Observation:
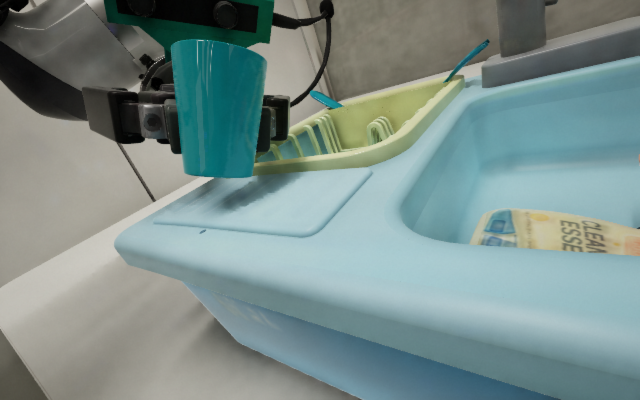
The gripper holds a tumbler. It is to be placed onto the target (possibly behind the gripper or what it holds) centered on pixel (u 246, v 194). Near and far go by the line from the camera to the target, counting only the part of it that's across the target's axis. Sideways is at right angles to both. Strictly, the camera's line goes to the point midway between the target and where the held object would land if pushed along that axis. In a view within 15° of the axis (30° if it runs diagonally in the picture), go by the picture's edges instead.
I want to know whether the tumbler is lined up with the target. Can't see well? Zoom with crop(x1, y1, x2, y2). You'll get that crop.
crop(40, 0, 420, 380)
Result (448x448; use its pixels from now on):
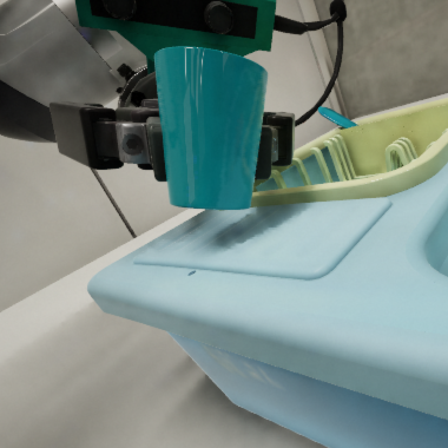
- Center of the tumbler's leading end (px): (211, 206)
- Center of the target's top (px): (243, 229)
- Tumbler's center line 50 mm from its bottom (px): (213, 75)
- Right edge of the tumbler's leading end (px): (250, 208)
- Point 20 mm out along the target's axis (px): (223, 186)
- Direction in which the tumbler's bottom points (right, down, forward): [-0.07, 0.99, 0.14]
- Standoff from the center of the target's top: 14.6 mm
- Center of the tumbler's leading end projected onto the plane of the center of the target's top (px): (226, 238)
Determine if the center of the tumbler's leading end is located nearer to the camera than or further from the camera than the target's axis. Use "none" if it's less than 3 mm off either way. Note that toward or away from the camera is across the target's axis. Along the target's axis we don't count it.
none
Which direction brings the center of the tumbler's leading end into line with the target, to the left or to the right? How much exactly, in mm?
Right, 7.8 mm
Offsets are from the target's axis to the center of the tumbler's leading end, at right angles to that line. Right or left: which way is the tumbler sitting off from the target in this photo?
left
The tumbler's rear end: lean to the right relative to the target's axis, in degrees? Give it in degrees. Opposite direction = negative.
26
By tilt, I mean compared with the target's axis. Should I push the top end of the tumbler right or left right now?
Left
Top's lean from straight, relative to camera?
6° away from the camera.
